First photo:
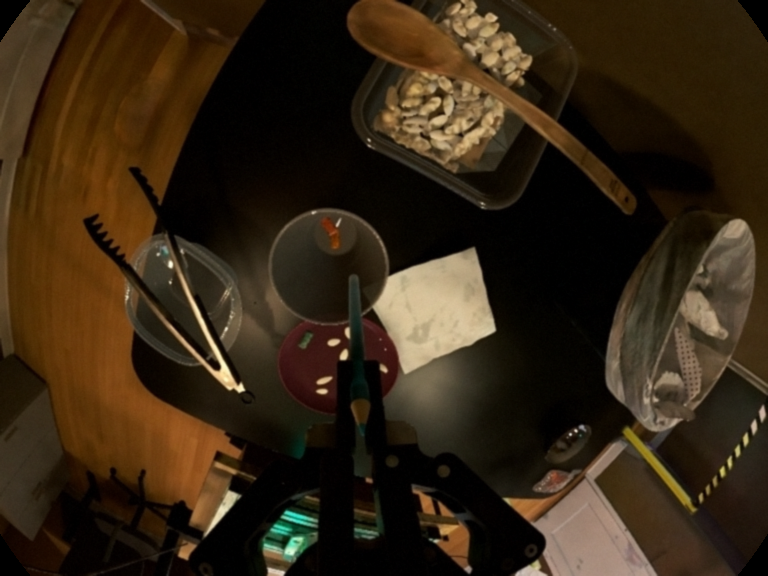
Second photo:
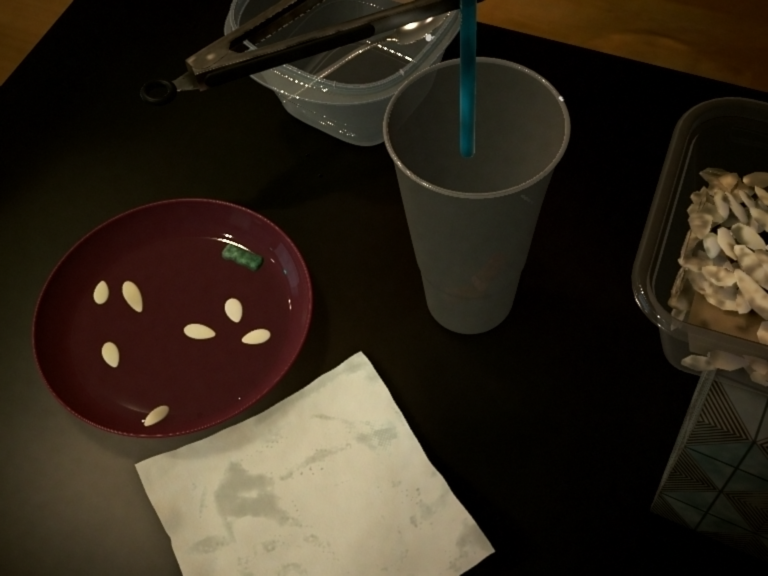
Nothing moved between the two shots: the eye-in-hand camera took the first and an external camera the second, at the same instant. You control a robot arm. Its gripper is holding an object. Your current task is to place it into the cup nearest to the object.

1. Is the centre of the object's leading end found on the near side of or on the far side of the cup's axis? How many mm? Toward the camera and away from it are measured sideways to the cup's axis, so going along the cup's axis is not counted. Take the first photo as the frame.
5.6 mm to the far side
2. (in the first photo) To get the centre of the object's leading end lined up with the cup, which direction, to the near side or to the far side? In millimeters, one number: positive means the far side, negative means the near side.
-5.6
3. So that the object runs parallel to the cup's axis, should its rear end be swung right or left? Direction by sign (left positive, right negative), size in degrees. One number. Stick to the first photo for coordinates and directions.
-1
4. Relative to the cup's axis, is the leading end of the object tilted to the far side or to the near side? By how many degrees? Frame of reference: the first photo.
1 degree to the near side
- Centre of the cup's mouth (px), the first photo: (328, 270)
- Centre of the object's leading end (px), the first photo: (353, 278)
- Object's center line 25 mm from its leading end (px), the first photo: (354, 288)
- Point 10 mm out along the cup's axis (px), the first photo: (327, 273)
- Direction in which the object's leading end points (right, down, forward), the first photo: [-0.10, -0.34, 0.94]
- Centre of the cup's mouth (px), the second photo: (476, 123)
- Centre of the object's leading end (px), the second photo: (467, 153)
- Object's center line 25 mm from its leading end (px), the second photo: (467, 119)
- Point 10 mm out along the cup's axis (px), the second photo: (476, 109)
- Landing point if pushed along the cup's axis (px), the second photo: (467, 153)
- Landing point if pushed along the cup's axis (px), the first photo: (353, 278)
